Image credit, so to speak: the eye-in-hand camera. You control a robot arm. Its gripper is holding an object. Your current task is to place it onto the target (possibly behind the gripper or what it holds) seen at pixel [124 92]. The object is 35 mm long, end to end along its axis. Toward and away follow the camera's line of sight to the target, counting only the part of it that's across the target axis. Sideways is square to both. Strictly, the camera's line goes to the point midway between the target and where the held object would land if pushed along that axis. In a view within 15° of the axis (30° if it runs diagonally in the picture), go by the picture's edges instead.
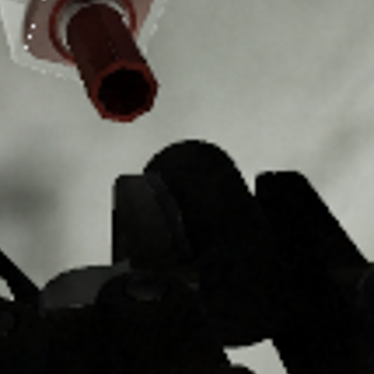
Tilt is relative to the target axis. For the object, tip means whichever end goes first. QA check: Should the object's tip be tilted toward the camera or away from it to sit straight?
The tip should be tilted 7° toward the camera.

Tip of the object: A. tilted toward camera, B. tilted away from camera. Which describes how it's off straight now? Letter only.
B

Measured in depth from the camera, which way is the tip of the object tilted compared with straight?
Away from the camera

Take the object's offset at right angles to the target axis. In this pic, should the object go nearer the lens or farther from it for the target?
Nearer

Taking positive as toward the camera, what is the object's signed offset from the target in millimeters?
-9.8 mm

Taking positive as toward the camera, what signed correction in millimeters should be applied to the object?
+9.8 mm

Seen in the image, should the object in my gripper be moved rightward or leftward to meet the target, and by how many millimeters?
Leftward, 2.9 mm

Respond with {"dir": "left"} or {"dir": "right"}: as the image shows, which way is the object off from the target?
{"dir": "right"}

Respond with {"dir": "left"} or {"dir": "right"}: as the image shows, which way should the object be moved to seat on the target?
{"dir": "left"}
